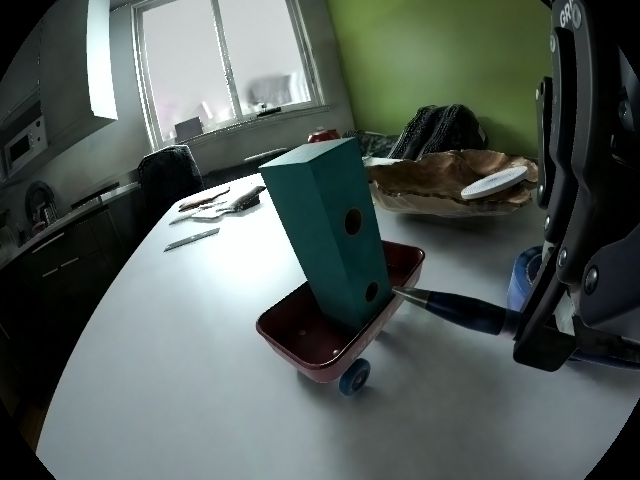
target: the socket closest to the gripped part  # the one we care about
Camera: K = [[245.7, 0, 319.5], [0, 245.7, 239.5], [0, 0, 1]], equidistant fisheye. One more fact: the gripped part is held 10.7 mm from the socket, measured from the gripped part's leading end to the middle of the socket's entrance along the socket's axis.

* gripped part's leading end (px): [392, 289]
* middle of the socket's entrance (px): [371, 291]
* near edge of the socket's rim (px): [366, 290]
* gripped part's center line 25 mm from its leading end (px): [452, 307]
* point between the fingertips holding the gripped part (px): [533, 348]
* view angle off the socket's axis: 61°
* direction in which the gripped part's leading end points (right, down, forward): [-0.80, -0.22, 0.55]
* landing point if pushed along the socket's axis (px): [370, 281]
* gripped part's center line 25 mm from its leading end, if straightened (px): [451, 307]
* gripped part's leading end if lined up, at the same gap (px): [393, 299]

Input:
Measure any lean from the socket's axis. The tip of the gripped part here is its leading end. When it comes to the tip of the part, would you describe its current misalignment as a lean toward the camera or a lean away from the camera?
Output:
Toward

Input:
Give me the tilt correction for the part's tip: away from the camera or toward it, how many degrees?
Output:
Away from the camera, 11°

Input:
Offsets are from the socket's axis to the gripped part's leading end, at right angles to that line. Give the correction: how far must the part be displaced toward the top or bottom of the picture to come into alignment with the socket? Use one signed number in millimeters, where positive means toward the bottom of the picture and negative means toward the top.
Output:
+3.9 mm

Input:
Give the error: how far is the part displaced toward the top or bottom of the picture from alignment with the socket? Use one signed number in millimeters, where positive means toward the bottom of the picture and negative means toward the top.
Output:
-3.9 mm

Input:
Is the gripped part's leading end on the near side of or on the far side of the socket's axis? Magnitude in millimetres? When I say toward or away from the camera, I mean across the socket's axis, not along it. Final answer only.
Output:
near side, 3.7 mm
